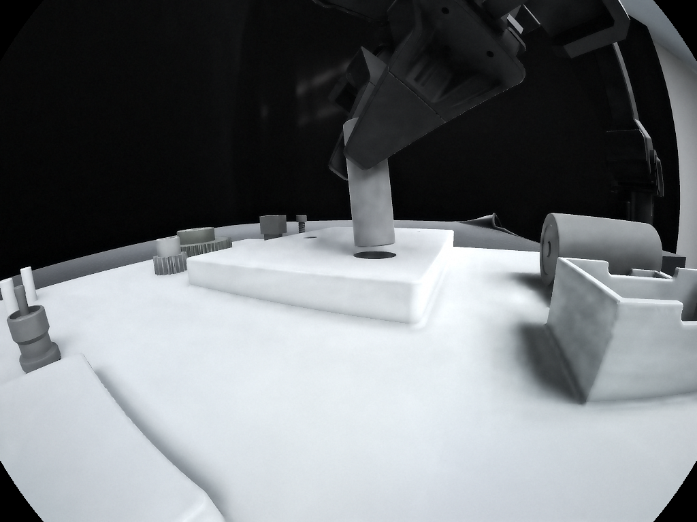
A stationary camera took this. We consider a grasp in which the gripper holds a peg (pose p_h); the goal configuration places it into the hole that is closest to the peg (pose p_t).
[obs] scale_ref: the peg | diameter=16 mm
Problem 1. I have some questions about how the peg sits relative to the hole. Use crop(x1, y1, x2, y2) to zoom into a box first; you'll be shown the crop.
crop(290, 130, 450, 290)
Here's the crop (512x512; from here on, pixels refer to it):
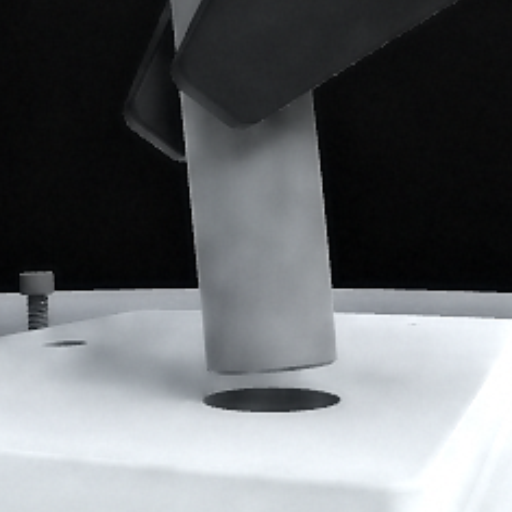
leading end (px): (272, 367)
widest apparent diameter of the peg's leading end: 131 px
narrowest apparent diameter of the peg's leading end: 11 px
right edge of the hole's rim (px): (340, 397)
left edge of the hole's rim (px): (202, 398)
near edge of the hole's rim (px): (271, 411)
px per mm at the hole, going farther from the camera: 1.5
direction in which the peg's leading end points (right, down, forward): [0.09, 0.99, 0.14]
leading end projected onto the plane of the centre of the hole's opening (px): (272, 398)
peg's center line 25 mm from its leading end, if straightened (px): (268, 162)
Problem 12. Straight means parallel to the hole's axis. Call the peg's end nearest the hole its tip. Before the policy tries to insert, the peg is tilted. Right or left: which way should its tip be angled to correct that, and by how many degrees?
Left, 4 degrees
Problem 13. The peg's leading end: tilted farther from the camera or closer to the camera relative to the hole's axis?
closer
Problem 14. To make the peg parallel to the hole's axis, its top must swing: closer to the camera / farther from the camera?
closer
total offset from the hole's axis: 0 mm
